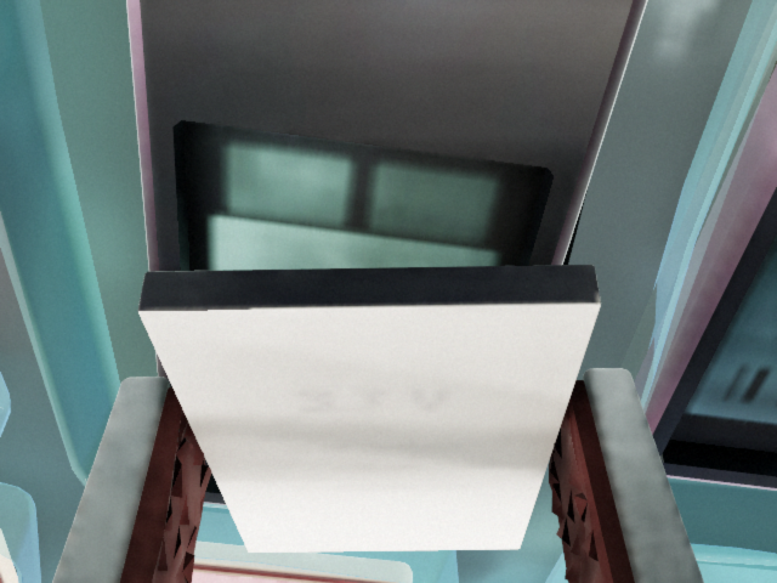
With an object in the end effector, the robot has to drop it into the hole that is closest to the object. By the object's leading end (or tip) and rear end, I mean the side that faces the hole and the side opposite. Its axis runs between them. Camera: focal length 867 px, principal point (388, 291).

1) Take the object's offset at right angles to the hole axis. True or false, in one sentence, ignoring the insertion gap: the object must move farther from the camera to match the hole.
True, it must move farther from the camera.

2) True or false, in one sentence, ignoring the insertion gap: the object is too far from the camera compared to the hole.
False, it is not too far from the camera.

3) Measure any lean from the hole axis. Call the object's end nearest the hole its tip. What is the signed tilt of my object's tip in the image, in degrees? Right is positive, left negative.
-5°

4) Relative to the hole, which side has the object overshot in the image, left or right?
Right

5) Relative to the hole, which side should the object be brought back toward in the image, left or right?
Left

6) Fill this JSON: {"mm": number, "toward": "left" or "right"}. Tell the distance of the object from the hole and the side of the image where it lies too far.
{"mm": 5.7, "toward": "right"}

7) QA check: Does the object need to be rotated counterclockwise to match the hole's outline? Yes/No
No

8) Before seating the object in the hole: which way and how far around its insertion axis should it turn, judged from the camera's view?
clockwise 7°

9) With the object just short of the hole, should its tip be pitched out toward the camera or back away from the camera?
Back away from the camera

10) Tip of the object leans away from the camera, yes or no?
No

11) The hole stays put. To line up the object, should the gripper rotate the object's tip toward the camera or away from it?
Rotate the tip 14° away from the camera.
